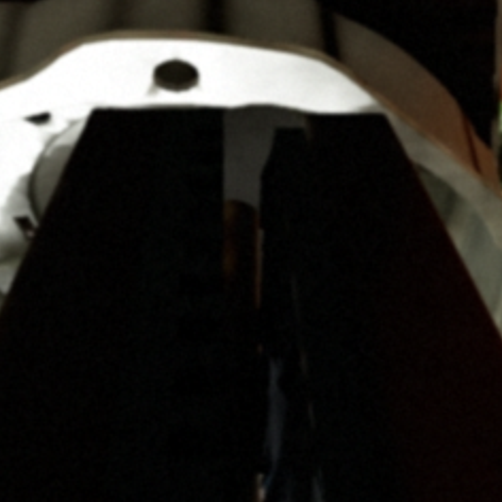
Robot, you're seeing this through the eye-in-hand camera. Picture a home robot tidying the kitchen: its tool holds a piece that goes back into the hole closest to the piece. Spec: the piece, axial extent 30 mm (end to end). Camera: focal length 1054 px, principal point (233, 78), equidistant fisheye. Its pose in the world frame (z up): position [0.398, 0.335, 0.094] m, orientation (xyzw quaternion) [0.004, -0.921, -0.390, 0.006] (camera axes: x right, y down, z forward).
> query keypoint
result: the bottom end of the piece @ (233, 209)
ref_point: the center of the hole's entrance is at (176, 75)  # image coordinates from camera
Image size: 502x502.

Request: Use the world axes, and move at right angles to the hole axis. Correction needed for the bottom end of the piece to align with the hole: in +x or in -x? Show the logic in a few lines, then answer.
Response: Move right ≈ -5.3 mm, along [-1.00, 0.02, 0.00]
Move away from the camera ≈ 2.0 mm, along [0.02, 1.00, 0.00]
x: -5.3 × -1.0 + 2.0 × 0.02 = 5.3 mm
Final answer: +x
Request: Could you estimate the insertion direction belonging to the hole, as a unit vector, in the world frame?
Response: [0.00, 0.00, -1.00]
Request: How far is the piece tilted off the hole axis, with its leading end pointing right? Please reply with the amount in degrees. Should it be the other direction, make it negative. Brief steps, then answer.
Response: Leading end at (233, 209)
20 mm back along its center line: (231, 428)
If it were straight, that would be at (235, 428)
The difference has a component of 3.5 px left
At about 13.79 px/mm, that's 3.5 / 13.79 = 0.3 mm
Its back end leans asin(0.3 / 20) = 1° that way, so its leading end points right
Final answer: 1
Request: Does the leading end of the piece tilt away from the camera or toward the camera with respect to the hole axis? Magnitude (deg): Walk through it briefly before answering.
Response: If it were straight, the piece would be seen about 53° from end-on
It's seen about 53° from end-on
Its back end leans 53 - 53 = 0°
Final answer: 0°
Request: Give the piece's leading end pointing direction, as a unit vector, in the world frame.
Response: [-0.01, 0.00, -1.00]
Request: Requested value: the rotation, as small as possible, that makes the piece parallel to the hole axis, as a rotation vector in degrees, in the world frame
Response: [0, -1, 0]
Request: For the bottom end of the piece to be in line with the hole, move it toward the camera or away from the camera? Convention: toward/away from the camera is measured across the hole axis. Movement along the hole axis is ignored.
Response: Away
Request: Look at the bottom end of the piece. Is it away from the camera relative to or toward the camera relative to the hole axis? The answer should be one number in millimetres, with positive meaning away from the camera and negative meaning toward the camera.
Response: -2.0
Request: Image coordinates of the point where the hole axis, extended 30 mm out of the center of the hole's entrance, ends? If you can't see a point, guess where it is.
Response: (165, 352)
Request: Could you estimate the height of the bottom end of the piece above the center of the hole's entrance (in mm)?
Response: 17.4 mm
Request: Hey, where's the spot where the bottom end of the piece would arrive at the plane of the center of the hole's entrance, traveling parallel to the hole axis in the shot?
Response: (232, 62)
